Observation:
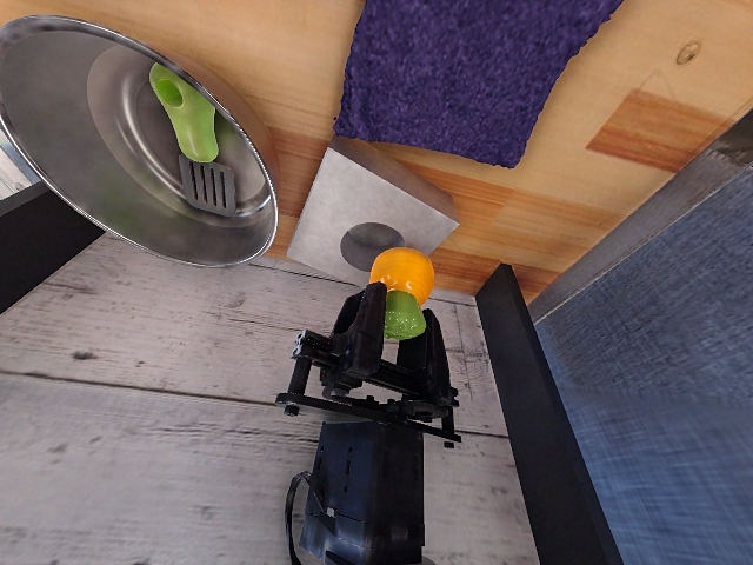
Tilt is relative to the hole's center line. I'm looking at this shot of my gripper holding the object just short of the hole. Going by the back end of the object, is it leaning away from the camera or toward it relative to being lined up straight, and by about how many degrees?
Away from the camera, 5.3°
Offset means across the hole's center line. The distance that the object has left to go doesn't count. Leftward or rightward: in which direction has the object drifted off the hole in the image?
Rightward
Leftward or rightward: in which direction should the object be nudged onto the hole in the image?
Leftward
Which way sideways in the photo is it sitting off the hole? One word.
right
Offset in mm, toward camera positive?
-4.1 mm
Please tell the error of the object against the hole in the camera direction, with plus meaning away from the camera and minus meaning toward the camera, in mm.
+4.1 mm
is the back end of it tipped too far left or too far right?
left
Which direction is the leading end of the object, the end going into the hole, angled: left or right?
right
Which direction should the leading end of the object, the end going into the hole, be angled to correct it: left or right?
left
